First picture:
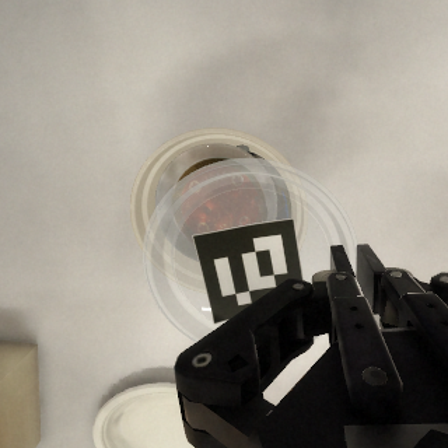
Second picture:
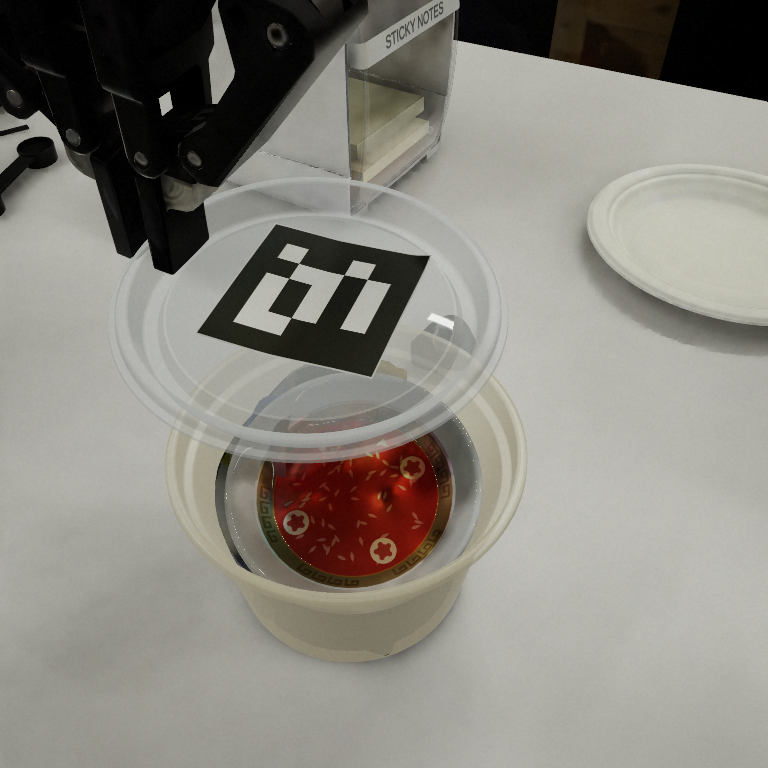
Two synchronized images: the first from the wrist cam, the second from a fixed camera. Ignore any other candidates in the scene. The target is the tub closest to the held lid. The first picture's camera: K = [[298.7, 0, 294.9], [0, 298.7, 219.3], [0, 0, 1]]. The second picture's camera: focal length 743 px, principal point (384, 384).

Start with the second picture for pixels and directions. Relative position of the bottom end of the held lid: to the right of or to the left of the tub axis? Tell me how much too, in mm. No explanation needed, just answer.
Left, 8.4 mm
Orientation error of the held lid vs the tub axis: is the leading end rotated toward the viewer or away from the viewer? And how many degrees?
Away, 4°
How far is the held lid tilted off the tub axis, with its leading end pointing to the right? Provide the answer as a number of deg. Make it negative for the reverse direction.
-1
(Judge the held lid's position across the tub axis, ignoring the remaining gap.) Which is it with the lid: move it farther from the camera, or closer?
Move it closer to the camera, 26.2 mm.
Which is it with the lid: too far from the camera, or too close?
Too far from the camera, 26.2 mm.
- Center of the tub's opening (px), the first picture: (221, 219)
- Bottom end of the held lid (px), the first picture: (253, 262)
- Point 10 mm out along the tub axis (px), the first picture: (219, 224)
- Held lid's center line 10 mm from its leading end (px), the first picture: (251, 270)
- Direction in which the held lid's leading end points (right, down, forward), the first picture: [-0.03, -0.27, 0.96]
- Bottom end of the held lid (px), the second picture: (312, 313)
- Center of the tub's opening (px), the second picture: (347, 436)
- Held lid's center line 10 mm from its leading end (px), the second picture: (311, 290)
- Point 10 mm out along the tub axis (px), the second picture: (346, 415)
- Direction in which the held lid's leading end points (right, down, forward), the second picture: [-0.04, 0.64, 0.77]
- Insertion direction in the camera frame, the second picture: [-0.01, 0.69, 0.73]
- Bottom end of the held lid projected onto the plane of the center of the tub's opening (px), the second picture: (317, 379)
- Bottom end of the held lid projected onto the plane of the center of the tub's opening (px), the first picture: (255, 243)
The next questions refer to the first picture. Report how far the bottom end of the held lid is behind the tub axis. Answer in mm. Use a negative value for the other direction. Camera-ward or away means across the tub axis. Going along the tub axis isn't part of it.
10.2
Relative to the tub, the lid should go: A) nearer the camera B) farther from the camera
A
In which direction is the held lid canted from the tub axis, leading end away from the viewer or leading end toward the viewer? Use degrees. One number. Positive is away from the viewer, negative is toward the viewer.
1
